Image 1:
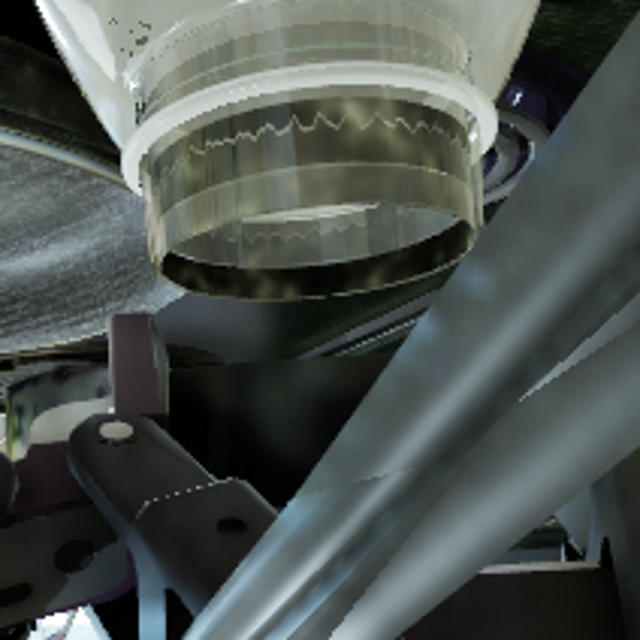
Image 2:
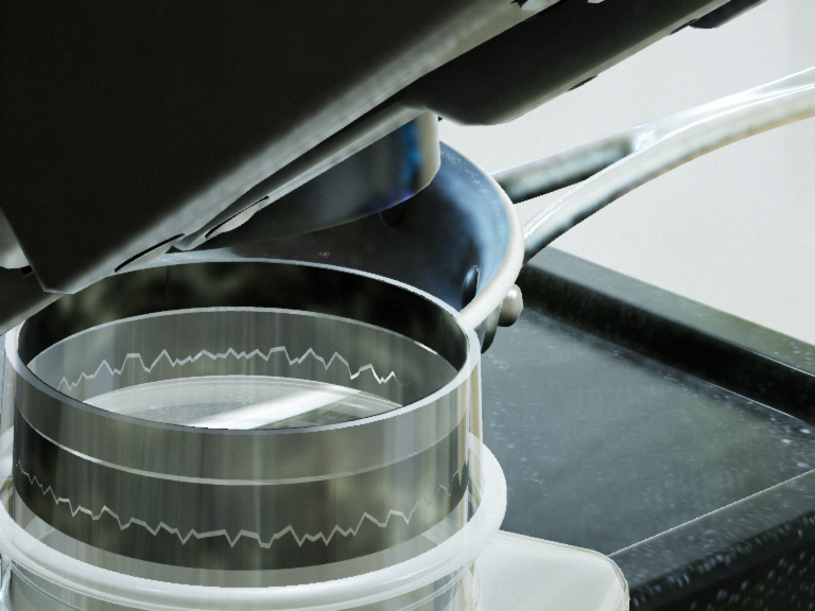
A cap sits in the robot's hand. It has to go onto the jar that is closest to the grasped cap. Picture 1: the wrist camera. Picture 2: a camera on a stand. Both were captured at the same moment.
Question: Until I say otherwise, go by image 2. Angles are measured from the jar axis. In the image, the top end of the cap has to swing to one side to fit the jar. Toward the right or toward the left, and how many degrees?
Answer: Toward the right, 6°
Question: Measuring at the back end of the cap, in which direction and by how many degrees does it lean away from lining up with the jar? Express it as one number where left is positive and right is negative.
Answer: +6°
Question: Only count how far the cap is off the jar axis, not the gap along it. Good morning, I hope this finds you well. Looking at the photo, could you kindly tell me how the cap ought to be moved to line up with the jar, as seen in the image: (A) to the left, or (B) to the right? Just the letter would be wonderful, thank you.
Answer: B
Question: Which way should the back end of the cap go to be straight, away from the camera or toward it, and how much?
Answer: Toward the camera, 4 degrees.
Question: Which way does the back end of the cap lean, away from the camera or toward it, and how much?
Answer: Away from the camera, 4 degrees.
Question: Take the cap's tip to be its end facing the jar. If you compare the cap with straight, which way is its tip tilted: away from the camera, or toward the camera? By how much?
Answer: Toward the camera, 4 degrees
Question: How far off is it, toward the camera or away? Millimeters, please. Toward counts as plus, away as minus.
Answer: -3 mm
